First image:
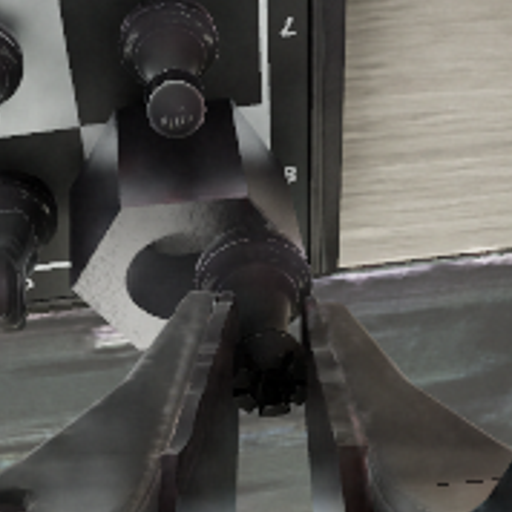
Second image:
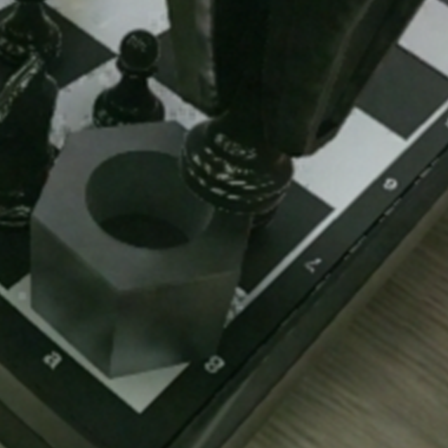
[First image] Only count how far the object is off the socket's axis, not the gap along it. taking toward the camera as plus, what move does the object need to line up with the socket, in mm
-6.7 mm

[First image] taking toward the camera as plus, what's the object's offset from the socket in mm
+6.7 mm

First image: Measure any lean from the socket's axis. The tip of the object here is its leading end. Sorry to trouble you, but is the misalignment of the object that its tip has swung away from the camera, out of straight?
Yes

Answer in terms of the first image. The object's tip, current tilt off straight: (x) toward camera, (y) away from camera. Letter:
y

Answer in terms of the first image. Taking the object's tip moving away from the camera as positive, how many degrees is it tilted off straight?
11°

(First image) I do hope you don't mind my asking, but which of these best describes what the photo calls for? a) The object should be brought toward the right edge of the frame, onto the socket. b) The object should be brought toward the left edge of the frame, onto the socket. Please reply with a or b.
b

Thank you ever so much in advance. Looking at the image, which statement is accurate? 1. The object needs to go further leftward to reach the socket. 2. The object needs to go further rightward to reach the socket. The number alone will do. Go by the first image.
1
